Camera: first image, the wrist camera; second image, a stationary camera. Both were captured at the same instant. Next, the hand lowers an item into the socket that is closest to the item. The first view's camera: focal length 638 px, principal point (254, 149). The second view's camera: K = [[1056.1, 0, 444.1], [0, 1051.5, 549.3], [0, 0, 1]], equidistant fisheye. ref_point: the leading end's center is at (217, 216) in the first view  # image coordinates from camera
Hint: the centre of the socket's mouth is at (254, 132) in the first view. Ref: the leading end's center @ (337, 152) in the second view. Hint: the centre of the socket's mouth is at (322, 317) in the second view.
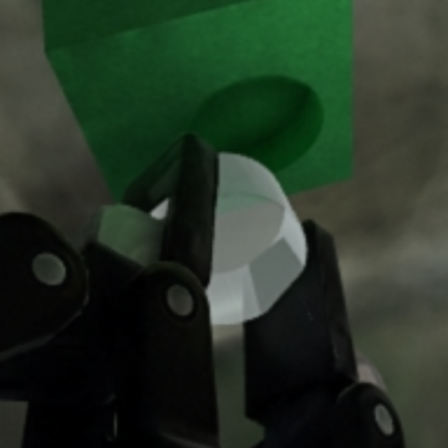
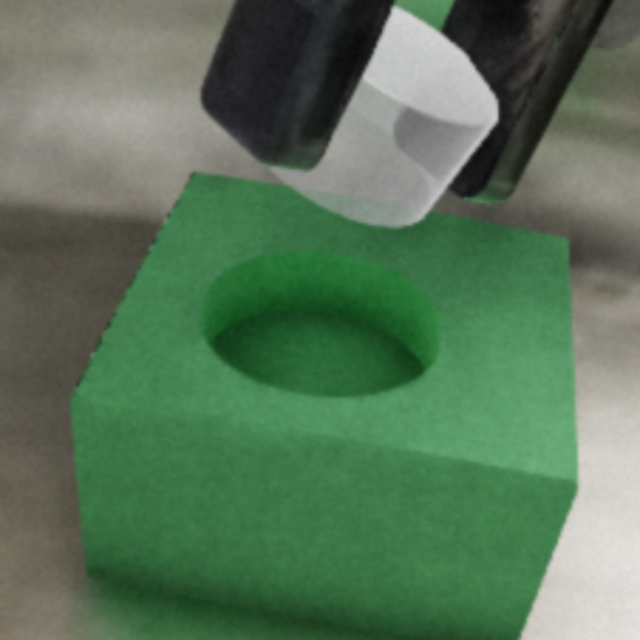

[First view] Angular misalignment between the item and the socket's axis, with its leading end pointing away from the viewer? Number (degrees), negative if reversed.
22

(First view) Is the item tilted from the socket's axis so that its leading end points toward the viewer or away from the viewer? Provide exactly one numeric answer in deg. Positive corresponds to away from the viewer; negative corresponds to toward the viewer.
22

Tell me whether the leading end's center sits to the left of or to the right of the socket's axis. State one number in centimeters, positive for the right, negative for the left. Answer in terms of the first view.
-1.3

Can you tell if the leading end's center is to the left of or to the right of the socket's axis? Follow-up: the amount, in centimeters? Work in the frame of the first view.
1.3 cm left

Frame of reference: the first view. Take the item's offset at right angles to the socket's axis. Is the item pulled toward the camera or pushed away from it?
pushed

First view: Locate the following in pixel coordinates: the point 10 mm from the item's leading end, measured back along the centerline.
(224, 241)

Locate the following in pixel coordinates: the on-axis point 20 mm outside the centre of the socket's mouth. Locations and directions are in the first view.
(277, 198)

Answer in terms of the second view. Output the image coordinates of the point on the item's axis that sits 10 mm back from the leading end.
(374, 97)

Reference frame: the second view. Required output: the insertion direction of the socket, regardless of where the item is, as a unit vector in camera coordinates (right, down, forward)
[-0.18, 0.66, 0.73]

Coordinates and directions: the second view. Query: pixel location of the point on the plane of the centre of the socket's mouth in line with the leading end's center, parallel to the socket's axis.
(321, 264)

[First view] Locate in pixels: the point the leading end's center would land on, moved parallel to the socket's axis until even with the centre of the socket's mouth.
(200, 153)

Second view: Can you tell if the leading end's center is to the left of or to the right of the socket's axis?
Left

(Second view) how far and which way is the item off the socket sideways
1 mm left

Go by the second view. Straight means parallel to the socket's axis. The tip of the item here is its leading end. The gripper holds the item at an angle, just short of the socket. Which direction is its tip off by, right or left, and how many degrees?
Left, 22 degrees

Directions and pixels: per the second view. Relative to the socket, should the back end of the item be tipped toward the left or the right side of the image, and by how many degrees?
Toward the left side, 22 degrees
